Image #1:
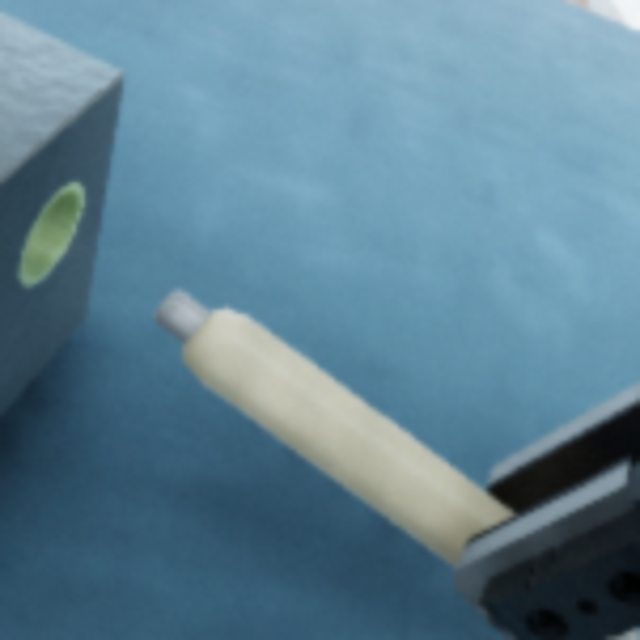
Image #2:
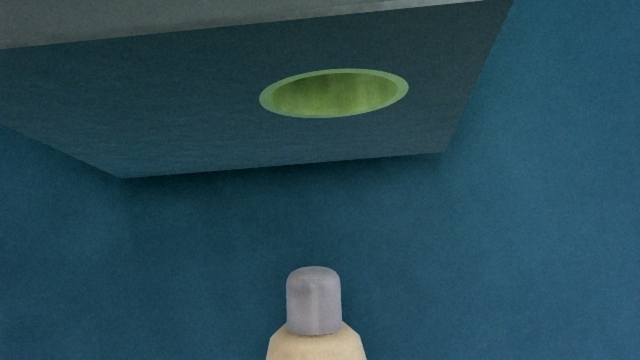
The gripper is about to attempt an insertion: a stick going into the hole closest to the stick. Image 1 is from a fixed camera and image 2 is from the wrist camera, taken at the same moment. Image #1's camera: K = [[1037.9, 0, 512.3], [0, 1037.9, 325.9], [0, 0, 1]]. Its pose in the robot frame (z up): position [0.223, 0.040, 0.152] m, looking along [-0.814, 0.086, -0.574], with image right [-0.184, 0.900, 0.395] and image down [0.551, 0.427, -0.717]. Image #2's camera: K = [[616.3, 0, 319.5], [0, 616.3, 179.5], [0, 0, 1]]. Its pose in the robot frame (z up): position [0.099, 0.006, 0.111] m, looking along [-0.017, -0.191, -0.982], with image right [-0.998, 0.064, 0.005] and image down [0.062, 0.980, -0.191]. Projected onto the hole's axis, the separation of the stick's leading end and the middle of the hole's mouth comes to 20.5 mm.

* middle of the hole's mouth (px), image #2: [333, 96]
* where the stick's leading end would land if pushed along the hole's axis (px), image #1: [39, 245]
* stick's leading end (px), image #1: [162, 302]
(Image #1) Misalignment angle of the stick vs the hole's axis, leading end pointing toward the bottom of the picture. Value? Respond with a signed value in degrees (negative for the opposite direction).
-12
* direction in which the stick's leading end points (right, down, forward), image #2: [-0.03, -1.00, -0.06]
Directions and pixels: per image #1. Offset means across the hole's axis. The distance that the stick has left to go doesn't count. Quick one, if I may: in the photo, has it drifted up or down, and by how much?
Down, 2.4 mm
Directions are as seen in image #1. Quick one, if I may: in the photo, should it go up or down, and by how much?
Up, 2.4 mm
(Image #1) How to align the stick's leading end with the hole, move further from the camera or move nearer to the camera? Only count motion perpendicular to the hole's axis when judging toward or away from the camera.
further
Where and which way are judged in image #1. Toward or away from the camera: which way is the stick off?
Toward the camera
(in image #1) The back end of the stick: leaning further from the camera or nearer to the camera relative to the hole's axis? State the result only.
further
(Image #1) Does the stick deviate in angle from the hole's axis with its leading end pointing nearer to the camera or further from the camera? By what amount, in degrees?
nearer, 8 degrees
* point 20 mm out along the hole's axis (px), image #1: [170, 289]
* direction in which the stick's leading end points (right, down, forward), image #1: [-0.77, -0.61, -0.20]
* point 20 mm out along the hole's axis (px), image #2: [345, 262]
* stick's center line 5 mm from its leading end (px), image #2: [314, 312]
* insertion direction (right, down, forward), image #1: [-0.90, -0.43, -0.09]
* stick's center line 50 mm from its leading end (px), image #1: [414, 487]
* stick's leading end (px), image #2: [312, 269]
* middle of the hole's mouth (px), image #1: [52, 234]
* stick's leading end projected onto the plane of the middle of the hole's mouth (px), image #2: [302, 97]
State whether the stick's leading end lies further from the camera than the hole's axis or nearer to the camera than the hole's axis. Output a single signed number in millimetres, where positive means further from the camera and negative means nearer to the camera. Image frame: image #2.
-0.2
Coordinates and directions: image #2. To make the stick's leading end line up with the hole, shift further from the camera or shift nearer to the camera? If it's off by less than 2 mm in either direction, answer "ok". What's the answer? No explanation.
ok
